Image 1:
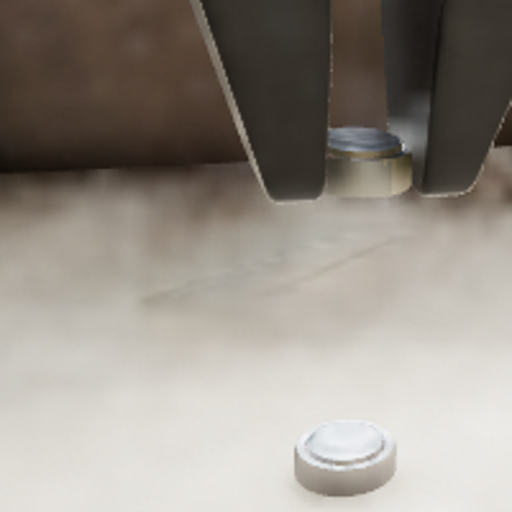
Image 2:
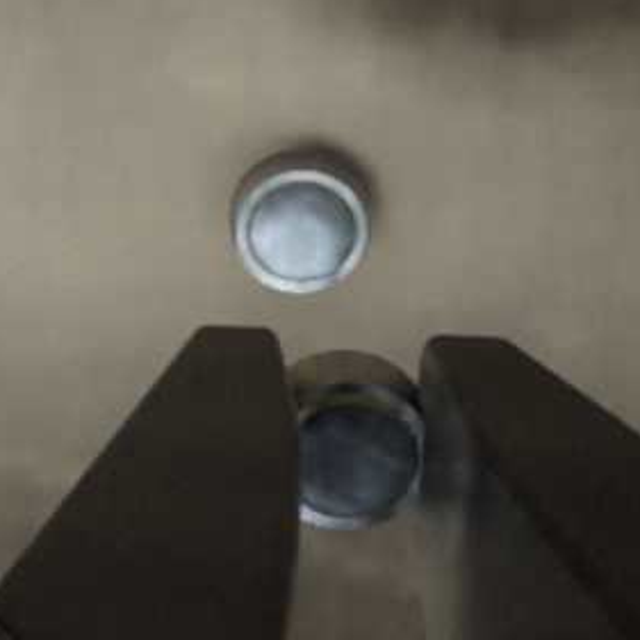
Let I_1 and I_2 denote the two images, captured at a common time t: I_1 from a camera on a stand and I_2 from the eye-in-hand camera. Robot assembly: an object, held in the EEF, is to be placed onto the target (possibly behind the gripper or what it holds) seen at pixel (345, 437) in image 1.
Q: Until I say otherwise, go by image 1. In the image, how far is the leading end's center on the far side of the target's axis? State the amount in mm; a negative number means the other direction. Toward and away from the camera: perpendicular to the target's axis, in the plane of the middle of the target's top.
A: -2

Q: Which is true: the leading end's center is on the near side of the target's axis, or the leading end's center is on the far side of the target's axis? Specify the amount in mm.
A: near side, 2 mm

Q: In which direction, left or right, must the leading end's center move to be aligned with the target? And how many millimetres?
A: left, 1 mm
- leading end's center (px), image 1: (357, 180)
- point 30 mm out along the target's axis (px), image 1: (345, 110)
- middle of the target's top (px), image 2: (302, 236)
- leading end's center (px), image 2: (342, 423)
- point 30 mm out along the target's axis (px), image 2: (364, 514)
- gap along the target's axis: 25 mm
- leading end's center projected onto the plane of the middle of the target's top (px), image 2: (294, 209)
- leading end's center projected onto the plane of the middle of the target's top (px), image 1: (356, 446)

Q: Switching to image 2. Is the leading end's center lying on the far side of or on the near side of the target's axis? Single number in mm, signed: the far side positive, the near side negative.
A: -2

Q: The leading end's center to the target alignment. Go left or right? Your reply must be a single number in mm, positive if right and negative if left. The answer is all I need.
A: 0

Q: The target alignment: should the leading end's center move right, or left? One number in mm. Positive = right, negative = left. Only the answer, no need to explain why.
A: 0
